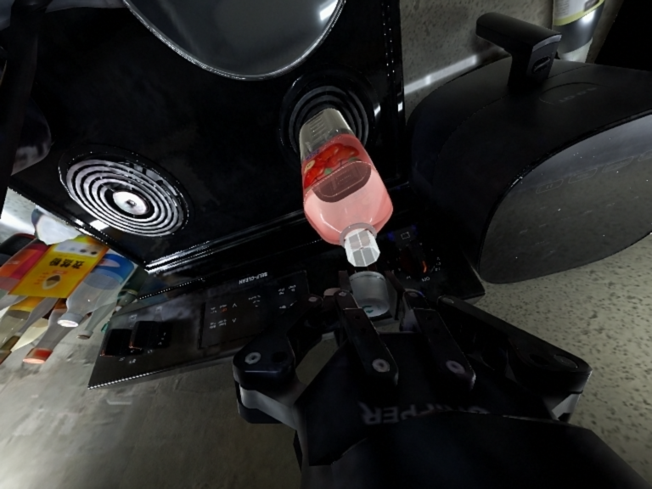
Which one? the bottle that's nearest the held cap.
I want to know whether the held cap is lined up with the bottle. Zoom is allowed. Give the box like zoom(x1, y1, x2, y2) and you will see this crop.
zoom(300, 220, 400, 320)
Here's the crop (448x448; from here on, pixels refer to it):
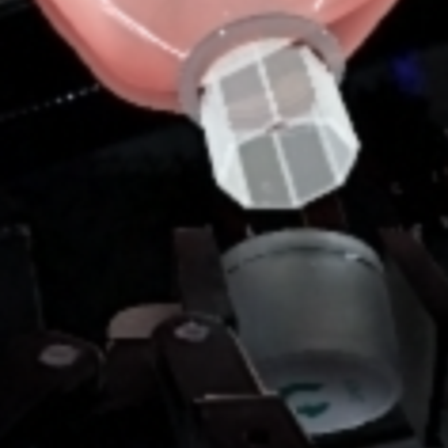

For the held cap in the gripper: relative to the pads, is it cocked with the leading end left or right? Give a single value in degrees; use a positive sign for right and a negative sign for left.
0

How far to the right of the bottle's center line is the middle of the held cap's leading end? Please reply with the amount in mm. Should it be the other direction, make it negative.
-4.5

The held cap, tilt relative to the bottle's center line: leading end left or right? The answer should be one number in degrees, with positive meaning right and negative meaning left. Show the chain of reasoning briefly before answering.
Leading end at (294, 277)
20 mm back along its center line: (310, 380)
If it were straight, that would be at (323, 378)
The difference has a component of 13.3 px left
At about 6.06 px/mm, that's 13.3 / 6.06 = 2.2 mm
Its back end leans asin(2.2 / 20) = 6° that way, so its leading end points right
Answer: 6

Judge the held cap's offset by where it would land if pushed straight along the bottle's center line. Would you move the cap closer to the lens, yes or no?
Yes

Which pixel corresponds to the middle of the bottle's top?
(287, 166)

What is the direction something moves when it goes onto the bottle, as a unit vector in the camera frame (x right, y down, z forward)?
[-0.11, -0.71, 0.70]

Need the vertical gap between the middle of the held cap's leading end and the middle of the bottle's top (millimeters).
14.0 mm

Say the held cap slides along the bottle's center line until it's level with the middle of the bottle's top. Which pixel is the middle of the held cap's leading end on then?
(277, 216)
